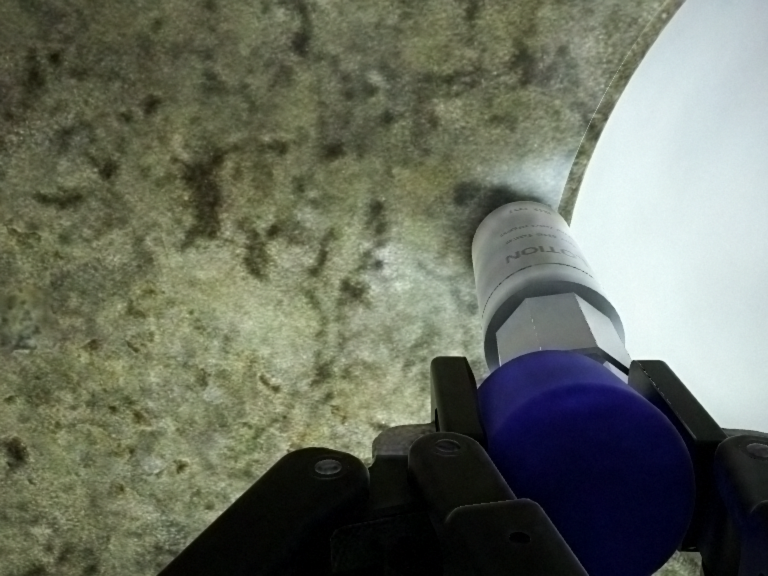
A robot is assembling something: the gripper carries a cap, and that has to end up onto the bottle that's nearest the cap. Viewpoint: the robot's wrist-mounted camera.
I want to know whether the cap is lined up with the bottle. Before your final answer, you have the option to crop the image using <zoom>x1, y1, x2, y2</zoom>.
<zoom>230, 156, 650, 576</zoom>
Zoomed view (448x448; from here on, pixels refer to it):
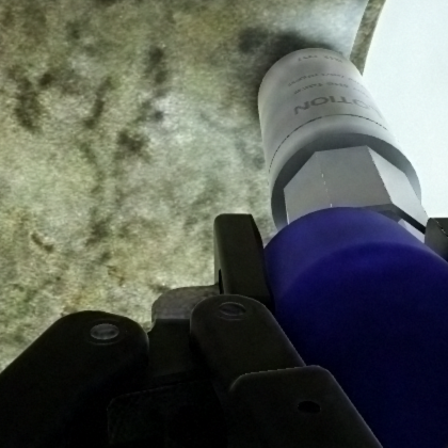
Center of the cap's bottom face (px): (342, 301)
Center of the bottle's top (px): (368, 271)
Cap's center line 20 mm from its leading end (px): (365, 335)
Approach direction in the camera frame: [0.06, -0.34, 0.94]
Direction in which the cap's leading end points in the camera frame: [0.01, -0.10, 1.00]
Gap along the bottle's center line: 11.8 mm
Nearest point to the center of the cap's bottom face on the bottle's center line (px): (378, 301)
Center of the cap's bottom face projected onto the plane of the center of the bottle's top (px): (334, 270)
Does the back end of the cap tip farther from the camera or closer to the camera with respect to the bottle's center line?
Closer
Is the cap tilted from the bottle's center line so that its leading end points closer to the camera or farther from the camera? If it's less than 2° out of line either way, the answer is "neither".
Farther
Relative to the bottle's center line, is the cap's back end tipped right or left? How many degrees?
6.9° right
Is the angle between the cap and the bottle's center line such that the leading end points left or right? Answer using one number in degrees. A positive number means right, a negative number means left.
-6.9
